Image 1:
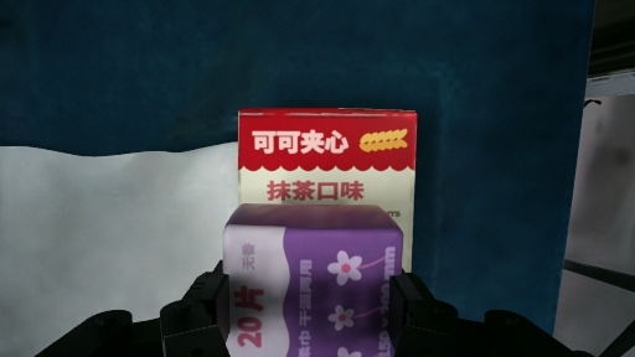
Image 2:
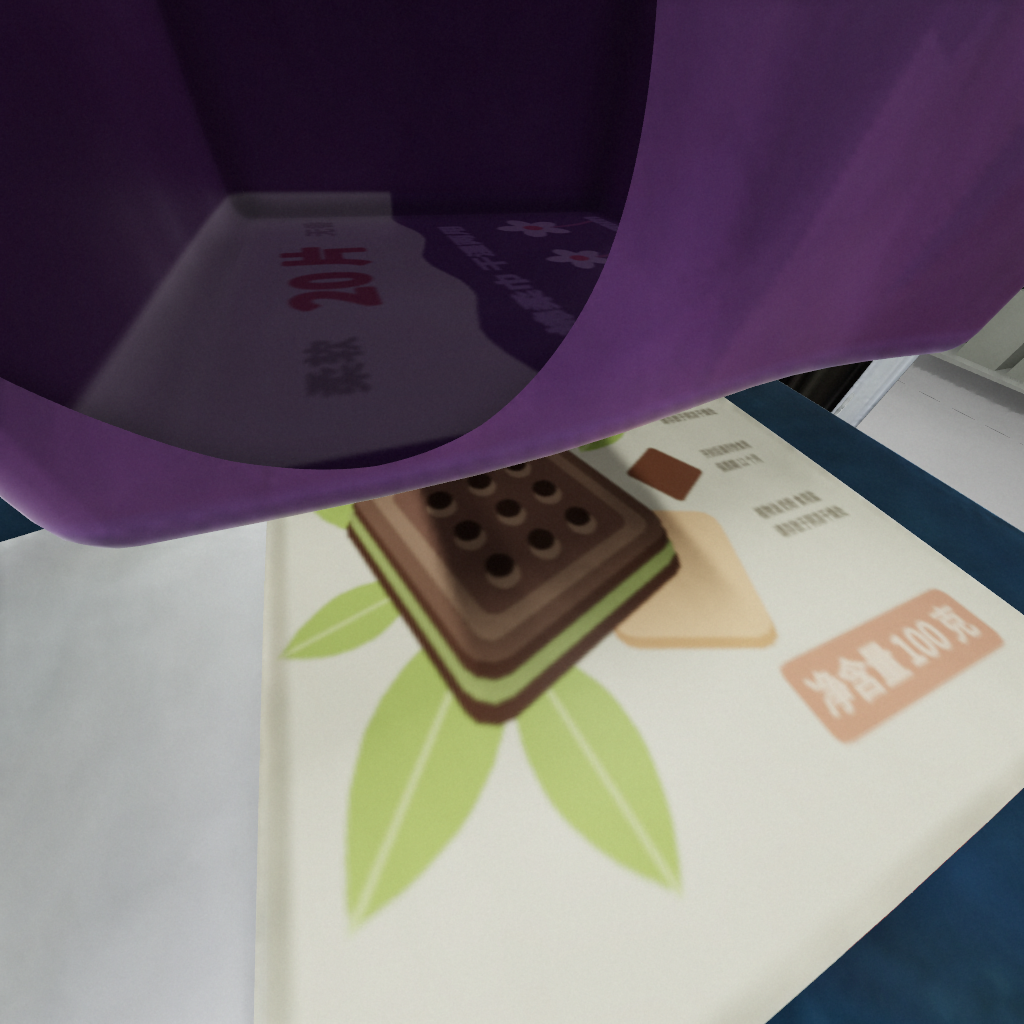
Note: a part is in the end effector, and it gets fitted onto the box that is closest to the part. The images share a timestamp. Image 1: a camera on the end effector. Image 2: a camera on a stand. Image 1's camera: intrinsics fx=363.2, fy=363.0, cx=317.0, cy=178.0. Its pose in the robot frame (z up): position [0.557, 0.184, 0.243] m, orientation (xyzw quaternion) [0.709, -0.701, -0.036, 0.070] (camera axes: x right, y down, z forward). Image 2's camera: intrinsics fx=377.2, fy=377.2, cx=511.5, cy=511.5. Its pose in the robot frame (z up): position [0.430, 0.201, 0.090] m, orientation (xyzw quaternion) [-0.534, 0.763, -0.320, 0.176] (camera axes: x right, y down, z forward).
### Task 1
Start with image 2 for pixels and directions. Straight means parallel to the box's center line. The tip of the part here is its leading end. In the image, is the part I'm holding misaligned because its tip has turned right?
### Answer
Yes
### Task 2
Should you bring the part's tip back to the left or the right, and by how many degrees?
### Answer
The left, 2°
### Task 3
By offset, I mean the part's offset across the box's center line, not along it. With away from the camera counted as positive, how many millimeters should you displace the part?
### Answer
11.4 mm
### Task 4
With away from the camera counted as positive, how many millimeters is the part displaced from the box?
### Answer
-11.4 mm
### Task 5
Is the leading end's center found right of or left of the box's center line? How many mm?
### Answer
7.3 mm left
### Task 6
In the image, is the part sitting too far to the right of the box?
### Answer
No
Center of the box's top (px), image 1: [326, 244]
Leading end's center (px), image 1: [307, 278]
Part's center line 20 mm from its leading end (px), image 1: [307, 297]
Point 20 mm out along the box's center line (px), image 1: [329, 257]
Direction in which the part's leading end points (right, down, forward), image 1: [-0.02, -0.14, 0.99]
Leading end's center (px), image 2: [506, 271]
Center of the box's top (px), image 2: [537, 422]
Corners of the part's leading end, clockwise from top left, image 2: [230, 216], [594, 209], [997, 369], [54, 591]
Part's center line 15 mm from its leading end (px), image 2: [511, 99]
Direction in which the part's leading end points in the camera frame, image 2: [-0.05, 0.68, 0.73]
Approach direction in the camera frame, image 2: [-0.07, 0.68, 0.73]
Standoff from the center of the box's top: 29.6 mm
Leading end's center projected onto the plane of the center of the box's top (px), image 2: [496, 453]
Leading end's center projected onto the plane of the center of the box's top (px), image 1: [306, 256]
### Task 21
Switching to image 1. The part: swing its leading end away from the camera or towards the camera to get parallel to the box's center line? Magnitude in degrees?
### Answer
1 degree towards
